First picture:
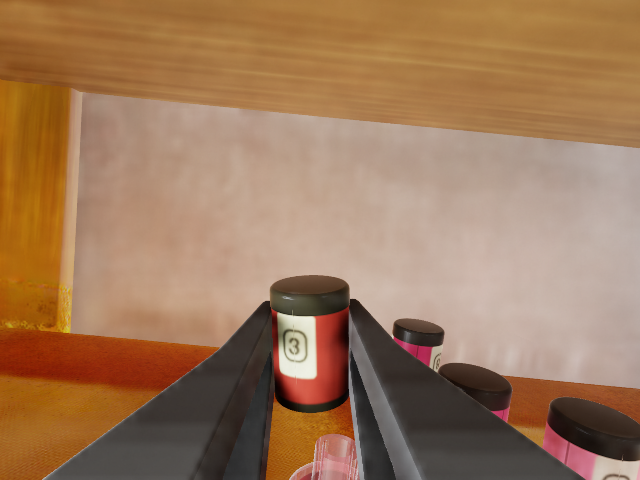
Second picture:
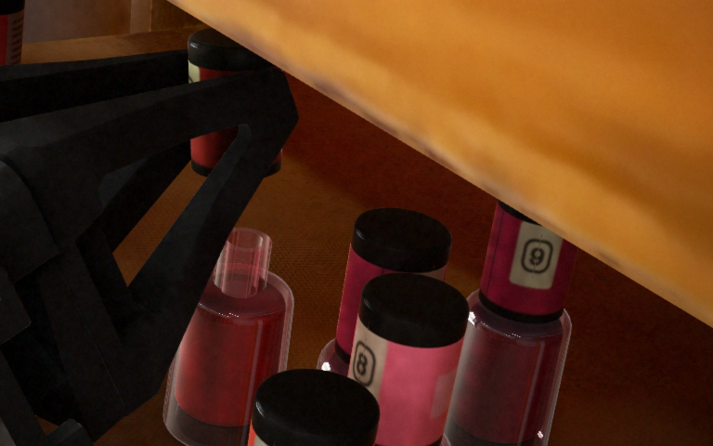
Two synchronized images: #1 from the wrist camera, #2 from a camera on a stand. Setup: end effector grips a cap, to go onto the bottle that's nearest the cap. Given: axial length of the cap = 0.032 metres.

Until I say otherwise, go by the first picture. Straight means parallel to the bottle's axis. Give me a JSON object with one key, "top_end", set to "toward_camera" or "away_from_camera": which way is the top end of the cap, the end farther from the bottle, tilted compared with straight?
{"top_end": "toward_camera"}
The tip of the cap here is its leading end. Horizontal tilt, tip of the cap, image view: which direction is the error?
Right
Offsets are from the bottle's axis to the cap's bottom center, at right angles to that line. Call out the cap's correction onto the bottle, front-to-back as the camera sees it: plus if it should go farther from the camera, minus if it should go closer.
-0.7 mm
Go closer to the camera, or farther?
Closer.
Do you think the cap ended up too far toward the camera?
No
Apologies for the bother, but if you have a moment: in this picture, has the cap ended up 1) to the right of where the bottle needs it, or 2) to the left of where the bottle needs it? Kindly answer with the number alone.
2
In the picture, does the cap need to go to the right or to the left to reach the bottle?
It needs to go to the right.
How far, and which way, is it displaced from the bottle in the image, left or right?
9.2 mm left
